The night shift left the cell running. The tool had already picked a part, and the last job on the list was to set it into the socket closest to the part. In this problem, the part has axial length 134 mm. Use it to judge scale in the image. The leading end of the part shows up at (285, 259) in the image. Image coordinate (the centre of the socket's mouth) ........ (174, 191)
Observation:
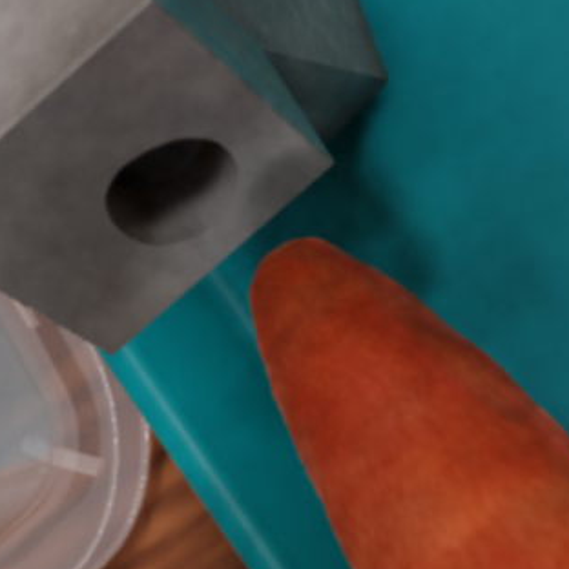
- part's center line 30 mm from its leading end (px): (421, 472)
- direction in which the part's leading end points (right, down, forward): [-0.48, -0.59, 0.66]
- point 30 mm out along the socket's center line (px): (274, 389)
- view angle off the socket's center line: 40°
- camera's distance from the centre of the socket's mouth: 14.3 cm
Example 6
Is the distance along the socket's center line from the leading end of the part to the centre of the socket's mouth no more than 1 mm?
no
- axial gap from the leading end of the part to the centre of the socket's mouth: 18.9 mm
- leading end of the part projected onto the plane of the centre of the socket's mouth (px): (220, 144)
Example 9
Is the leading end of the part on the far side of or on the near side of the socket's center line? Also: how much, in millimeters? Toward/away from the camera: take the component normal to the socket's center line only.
near side, 2.8 mm
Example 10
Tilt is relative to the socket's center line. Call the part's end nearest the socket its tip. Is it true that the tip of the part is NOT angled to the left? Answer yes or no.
no
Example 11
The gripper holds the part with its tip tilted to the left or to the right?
The tip is tilted to the left.
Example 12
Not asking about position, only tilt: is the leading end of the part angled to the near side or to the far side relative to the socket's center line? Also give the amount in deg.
far side, 4°
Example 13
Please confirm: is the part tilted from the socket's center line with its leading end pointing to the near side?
no
